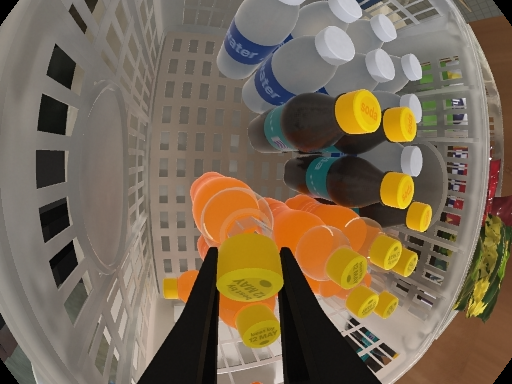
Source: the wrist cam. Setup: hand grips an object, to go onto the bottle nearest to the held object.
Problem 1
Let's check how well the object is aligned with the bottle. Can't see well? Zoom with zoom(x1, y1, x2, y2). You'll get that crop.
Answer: zoom(180, 190, 310, 320)
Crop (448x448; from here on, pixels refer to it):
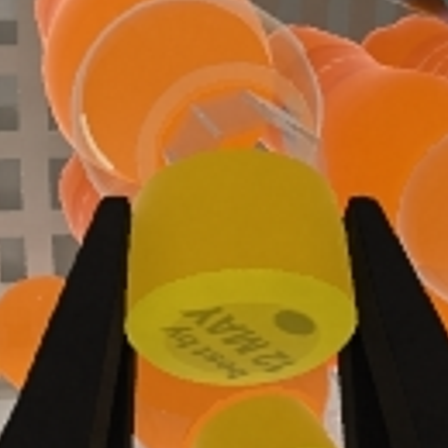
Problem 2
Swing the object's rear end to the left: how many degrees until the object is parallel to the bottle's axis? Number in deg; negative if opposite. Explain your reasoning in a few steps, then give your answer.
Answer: Leading end at (235, 218)
10 mm back along its center line: (238, 279)
If it were straight, that would be at (260, 251)
The difference has a component of 18.6 px to the left
At about 7.79 px/mm, that's 18.6 / 7.79 = 2.4 mm
Its rear end leans asin(2.4 / 10) = 14° that way, so its leading end points to the right
Answer: -14
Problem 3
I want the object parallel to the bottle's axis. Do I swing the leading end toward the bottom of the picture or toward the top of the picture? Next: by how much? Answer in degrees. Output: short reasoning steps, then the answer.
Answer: Leading end at (235, 218)
10 mm back along its center line: (238, 279)
If it were straight, that would be at (260, 251)
The difference has a component of 30.0 px toward the bottom of the picture
At about 6.88 px/mm, that's 30.0 / 6.88 = 4.4 mm
Its rear end leans asin(4.4 / 10) = 26° that way, so its leading end points toward the top of the picture
Answer: 26 degrees down
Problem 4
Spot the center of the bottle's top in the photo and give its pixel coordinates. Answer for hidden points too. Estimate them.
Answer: (261, 189)
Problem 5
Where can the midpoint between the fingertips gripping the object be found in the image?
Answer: (238, 218)
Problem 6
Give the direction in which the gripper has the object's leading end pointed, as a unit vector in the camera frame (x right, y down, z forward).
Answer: [-0.07, -0.58, 0.82]
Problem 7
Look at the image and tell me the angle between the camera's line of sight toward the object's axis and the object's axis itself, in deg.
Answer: 52
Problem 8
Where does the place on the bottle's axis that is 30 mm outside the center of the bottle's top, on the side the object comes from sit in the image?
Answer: (350, 288)
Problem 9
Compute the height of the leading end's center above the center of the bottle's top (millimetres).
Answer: 8.4
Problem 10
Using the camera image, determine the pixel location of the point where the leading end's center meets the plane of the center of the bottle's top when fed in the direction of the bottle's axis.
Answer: (217, 194)
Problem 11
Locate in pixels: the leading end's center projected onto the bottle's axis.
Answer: (281, 212)
